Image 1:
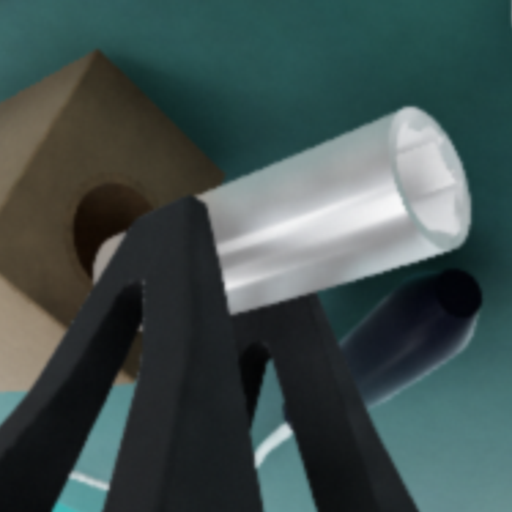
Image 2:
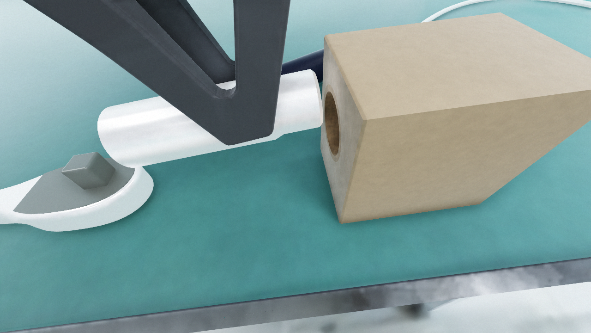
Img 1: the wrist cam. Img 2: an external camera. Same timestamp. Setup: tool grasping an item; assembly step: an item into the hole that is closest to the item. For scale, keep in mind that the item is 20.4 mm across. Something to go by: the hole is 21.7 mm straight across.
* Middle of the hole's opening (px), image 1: (120, 238)
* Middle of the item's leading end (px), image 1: (129, 283)
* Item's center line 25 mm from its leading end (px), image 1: (228, 250)
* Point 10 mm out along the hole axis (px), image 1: (154, 228)
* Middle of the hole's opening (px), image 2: (331, 124)
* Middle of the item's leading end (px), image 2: (317, 98)
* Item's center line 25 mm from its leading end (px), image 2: (242, 114)
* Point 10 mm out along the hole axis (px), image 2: (302, 128)
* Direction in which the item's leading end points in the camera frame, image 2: [0.98, -0.19, -0.03]
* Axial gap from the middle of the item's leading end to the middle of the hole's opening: 4 mm
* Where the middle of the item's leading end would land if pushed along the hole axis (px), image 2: (330, 96)
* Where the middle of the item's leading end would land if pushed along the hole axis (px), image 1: (115, 286)
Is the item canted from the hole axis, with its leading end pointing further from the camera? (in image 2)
No
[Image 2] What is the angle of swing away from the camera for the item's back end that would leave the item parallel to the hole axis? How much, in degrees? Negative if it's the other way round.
-2
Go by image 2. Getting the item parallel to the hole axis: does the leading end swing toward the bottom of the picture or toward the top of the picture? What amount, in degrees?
4° down
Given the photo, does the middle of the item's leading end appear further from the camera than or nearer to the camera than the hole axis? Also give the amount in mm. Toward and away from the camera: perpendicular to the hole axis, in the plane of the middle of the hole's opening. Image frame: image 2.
3 mm nearer
